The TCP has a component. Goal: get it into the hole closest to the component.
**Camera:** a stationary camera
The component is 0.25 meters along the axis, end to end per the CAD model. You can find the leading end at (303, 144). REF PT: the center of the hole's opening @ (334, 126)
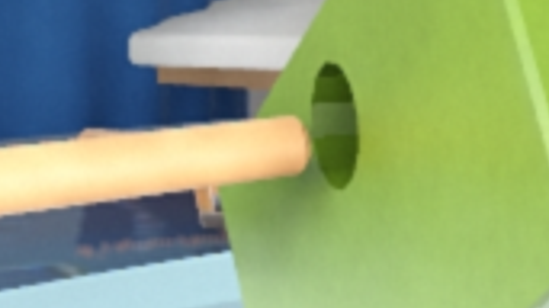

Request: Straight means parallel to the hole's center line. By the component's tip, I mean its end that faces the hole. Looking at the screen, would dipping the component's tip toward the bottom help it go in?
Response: Yes
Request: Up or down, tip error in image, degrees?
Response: Up 2°
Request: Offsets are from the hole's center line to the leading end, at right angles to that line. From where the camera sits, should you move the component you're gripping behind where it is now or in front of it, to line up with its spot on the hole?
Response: In front
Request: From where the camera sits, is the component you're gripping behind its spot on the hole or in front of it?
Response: Behind
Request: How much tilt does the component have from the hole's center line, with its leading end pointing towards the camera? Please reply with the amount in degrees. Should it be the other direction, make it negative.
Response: 0
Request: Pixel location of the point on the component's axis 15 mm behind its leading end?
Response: (140, 164)
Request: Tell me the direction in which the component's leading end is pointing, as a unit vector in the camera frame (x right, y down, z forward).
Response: [0.95, -0.13, 0.29]
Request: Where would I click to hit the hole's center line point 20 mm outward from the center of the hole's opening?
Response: (112, 145)
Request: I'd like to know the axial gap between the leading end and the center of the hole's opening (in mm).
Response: 1.9
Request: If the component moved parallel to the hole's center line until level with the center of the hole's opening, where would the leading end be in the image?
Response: (323, 142)
